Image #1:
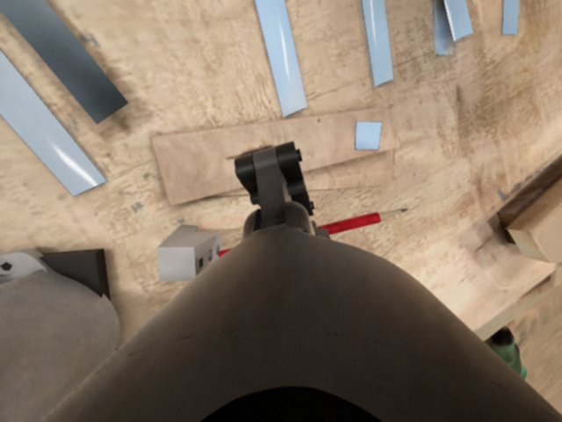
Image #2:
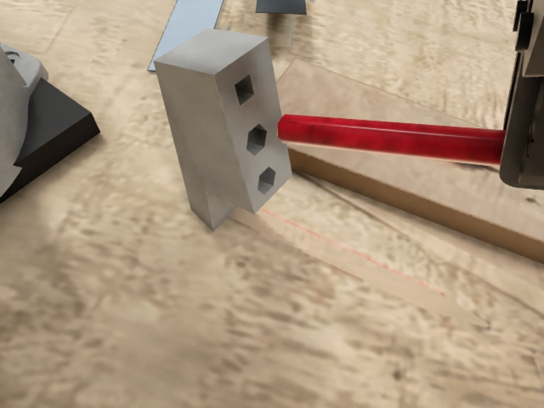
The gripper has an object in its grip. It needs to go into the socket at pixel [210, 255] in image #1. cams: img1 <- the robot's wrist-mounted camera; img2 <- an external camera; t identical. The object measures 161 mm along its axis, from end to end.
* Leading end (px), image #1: (220,256)
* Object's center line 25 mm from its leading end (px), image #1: (247,250)
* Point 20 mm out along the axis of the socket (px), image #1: (232,255)
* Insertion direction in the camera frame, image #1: [-1.00, 0.02, 0.05]
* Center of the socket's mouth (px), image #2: (256,140)
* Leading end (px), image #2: (281,128)
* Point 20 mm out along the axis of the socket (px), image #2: (301,154)
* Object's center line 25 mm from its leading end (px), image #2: (354,135)
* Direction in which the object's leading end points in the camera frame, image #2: [-0.89, -0.17, 0.42]
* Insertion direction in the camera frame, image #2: [-0.78, -0.34, 0.53]
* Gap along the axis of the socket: 12 mm
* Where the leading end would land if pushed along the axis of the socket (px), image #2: (254,120)
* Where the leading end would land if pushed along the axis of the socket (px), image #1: (207,256)

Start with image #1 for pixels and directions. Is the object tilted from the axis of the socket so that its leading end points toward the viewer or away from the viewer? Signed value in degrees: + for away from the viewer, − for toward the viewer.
5

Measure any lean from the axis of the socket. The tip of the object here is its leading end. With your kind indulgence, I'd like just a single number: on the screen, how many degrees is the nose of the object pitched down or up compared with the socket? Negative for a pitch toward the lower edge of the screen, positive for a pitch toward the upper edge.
-13°

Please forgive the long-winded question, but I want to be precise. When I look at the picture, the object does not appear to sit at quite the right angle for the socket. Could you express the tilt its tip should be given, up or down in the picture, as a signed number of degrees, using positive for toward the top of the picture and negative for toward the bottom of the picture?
+13°

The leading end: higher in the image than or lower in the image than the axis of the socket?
Lower

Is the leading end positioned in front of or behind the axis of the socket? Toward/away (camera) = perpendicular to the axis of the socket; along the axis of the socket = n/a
In front

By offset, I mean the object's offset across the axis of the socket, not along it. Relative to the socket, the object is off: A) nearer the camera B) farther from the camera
A
